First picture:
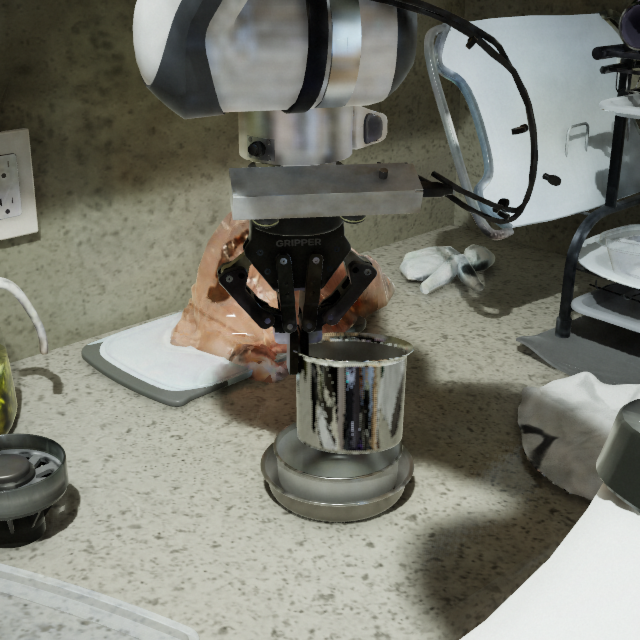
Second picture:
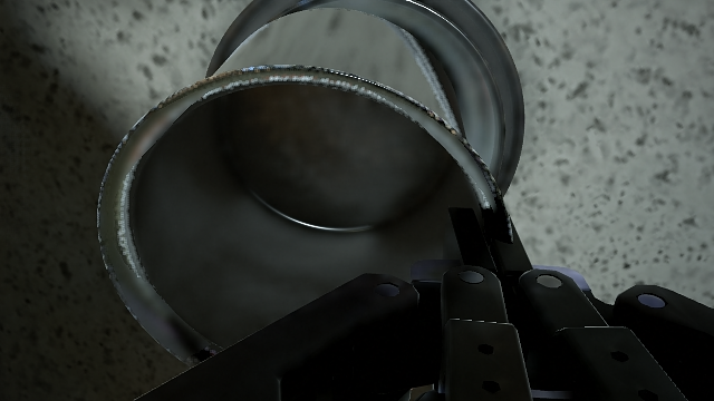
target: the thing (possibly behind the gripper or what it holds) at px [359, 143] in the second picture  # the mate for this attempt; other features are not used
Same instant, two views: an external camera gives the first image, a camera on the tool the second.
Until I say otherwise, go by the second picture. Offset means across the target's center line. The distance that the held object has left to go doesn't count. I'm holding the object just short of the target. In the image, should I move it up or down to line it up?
down
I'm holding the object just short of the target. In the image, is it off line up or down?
up
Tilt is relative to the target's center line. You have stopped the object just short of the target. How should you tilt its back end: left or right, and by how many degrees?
Right, 3°
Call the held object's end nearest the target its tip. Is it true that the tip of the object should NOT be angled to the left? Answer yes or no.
no
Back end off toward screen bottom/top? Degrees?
Toward screen bottom, 10°
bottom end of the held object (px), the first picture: [349, 437]
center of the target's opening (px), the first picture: [337, 444]
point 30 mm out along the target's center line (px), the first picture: [338, 413]
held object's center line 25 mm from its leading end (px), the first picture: [350, 409]
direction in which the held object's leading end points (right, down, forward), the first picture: [-0.02, 0.98, 0.21]
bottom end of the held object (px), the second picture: [335, 130]
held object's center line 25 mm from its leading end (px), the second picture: [328, 162]
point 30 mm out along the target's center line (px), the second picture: [357, 167]
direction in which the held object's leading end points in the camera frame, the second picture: [0.08, -0.52, 0.85]
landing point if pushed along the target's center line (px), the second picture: [337, 123]
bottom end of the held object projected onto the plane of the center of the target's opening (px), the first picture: [349, 447]
